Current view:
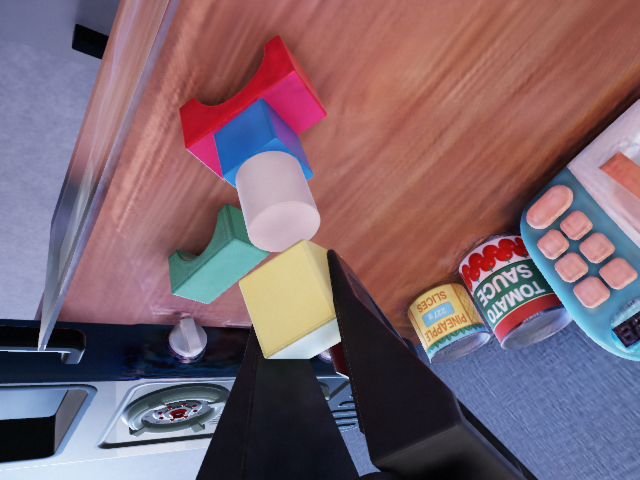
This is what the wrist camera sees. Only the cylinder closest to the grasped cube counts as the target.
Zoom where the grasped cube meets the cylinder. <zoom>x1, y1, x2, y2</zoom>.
<zoom>150, 90, 410, 350</zoom>
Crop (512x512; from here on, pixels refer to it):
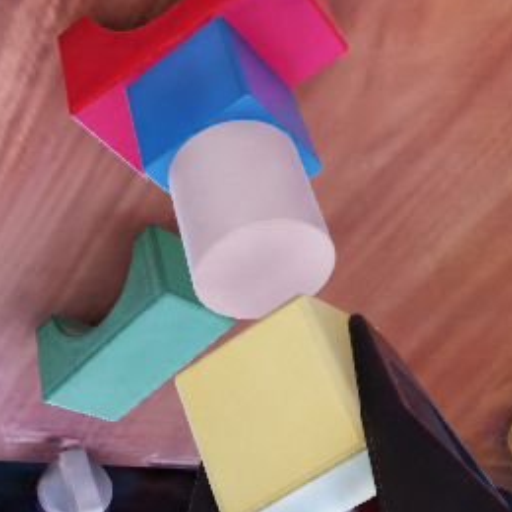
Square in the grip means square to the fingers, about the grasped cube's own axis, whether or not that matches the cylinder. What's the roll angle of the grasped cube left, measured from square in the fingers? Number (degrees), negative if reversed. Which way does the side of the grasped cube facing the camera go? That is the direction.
-1
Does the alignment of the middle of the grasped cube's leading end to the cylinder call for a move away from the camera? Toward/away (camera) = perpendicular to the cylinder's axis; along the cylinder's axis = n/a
yes
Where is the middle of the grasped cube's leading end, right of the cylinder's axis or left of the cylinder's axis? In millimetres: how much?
left, 2 mm
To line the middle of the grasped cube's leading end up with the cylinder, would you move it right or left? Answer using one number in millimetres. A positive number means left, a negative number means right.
-2
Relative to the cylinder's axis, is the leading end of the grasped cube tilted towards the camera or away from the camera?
towards
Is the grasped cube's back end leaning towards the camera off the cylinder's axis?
no
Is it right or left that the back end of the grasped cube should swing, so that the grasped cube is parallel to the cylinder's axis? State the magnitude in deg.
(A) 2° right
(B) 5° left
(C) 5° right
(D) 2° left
B
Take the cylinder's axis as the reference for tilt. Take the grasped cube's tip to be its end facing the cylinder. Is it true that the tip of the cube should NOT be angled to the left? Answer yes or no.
yes
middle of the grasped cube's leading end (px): [280, 349]
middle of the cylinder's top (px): [266, 273]
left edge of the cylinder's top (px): [195, 294]
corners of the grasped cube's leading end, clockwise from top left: [168, 376], [301, 288], [379, 325], [262, 399]
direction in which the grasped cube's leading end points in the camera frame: [-0.39, -0.82, 0.42]
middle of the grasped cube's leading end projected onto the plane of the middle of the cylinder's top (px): [256, 269]
